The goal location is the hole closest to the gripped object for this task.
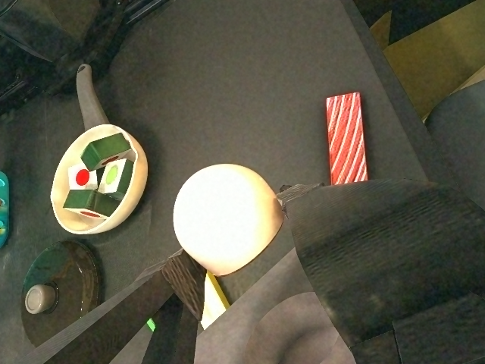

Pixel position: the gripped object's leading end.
(248, 239)
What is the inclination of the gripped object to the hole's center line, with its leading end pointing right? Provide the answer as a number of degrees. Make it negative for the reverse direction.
7.7
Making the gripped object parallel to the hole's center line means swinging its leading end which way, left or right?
Left
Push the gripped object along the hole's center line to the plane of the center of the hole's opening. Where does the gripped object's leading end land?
(298, 312)
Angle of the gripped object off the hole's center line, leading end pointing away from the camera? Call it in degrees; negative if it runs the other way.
4.2
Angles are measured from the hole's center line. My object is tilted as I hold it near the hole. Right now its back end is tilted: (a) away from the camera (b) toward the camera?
b
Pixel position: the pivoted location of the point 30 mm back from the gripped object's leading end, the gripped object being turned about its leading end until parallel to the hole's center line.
(203, 173)
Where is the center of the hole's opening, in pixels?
(290, 332)
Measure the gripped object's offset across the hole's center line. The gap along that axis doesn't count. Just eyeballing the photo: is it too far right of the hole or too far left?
It's too far right.
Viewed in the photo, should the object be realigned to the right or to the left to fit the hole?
Left
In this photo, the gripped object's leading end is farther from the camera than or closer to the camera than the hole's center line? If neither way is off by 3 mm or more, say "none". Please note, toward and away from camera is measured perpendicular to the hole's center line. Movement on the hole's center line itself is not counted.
Farther
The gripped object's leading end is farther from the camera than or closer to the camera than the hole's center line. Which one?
Farther
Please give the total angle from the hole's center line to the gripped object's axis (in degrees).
8.8°
